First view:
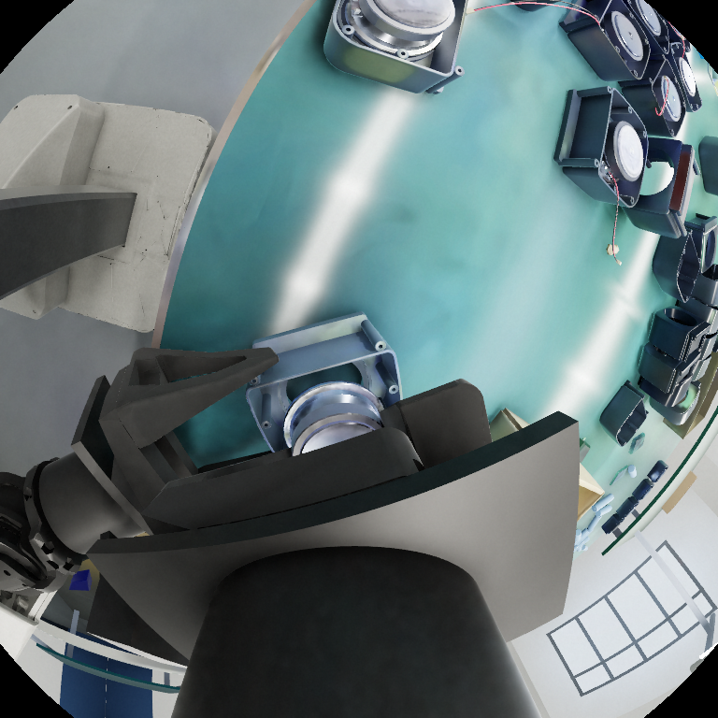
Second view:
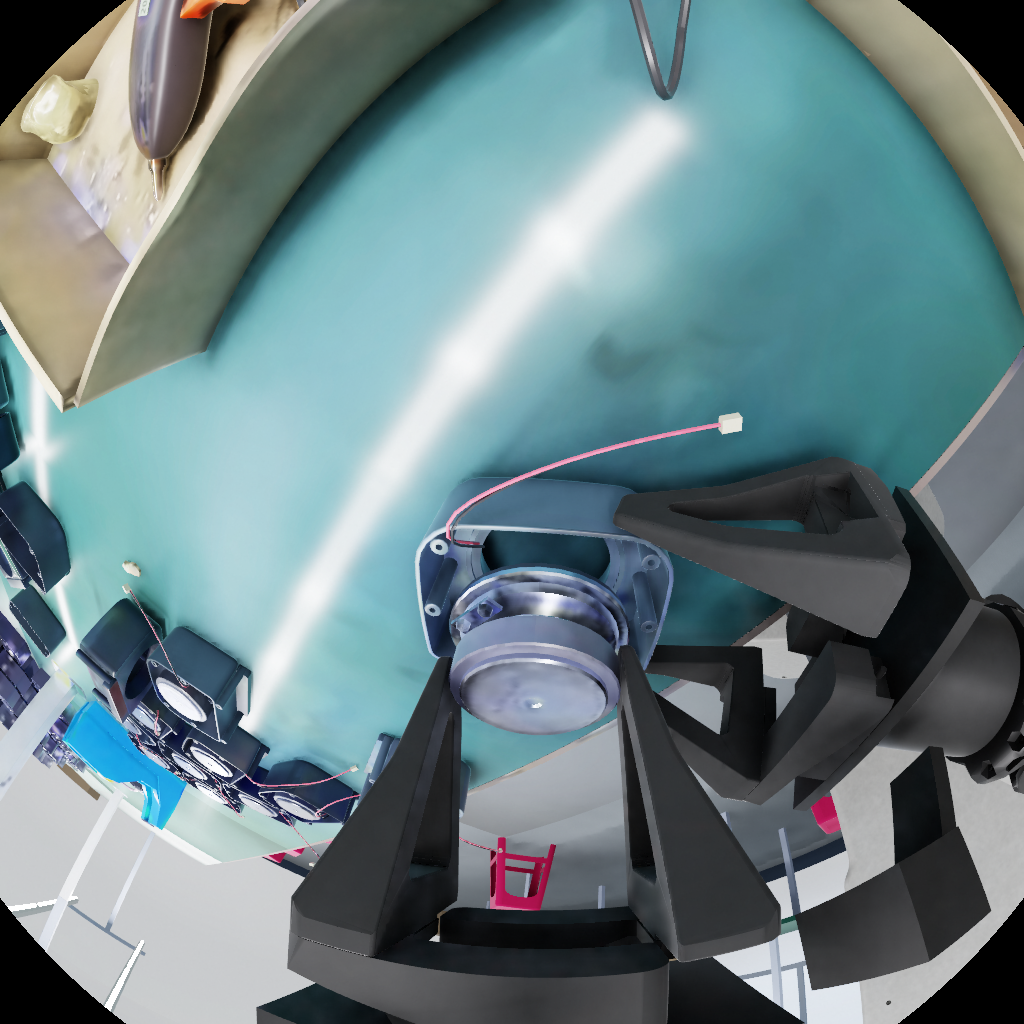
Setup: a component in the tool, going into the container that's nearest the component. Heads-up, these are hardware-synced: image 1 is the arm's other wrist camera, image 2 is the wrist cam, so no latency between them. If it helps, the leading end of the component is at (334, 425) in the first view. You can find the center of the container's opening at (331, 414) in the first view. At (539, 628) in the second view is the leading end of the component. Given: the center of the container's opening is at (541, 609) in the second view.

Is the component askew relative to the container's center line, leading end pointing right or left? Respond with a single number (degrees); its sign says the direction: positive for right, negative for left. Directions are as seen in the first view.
1
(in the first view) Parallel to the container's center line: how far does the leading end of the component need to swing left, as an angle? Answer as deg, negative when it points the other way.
1
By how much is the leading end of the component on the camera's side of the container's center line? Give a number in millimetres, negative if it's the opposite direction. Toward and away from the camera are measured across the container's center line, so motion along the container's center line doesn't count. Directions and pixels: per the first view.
0
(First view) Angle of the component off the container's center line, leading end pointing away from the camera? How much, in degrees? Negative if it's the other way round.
5
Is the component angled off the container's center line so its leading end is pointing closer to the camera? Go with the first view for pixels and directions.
no
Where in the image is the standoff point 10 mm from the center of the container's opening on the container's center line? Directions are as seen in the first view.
(335, 426)
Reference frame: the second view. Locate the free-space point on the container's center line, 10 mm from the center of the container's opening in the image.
(538, 632)
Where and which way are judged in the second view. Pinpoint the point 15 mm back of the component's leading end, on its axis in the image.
(535, 669)
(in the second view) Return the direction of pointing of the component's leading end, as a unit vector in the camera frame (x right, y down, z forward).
[0.11, -0.56, 0.82]
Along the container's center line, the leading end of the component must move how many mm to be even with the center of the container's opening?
9 mm
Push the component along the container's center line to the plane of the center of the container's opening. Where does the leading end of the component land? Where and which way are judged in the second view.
(541, 609)
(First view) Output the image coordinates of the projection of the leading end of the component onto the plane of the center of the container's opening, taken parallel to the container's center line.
(331, 415)
